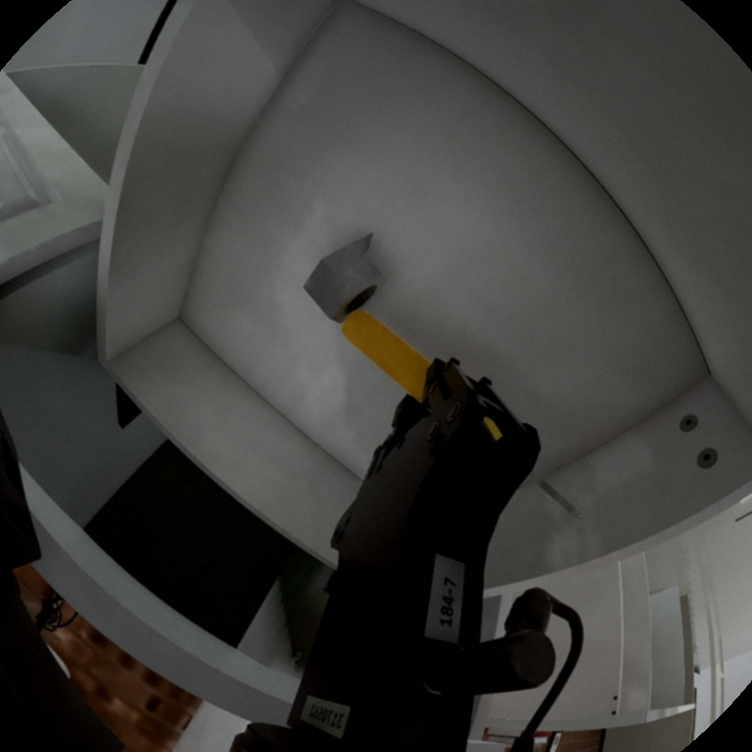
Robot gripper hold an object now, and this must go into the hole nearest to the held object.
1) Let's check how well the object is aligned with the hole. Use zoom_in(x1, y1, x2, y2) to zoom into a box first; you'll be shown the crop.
zoom_in(270, 250, 470, 450)
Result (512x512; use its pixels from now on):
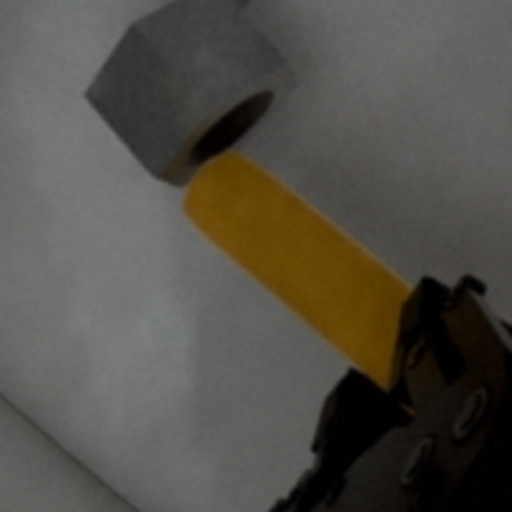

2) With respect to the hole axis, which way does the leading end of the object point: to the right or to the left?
left

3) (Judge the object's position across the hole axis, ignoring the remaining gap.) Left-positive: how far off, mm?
10.6 mm

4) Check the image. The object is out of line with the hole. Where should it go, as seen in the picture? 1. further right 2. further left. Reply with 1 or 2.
1

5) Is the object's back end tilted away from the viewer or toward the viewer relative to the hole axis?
toward

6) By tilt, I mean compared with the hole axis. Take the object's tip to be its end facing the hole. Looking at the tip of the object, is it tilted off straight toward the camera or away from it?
Away

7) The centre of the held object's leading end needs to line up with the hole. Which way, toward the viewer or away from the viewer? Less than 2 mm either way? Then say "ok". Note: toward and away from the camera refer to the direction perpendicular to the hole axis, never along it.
ok

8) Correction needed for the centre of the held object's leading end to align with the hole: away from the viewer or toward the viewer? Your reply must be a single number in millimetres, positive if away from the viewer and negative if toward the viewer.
-0.4
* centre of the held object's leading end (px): (201, 176)
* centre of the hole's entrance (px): (230, 129)
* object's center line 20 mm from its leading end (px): (278, 238)
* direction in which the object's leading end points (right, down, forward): [-0.76, -0.64, 0.11]
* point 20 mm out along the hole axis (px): (295, 203)
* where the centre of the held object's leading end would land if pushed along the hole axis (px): (191, 163)
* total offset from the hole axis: 10.6 mm
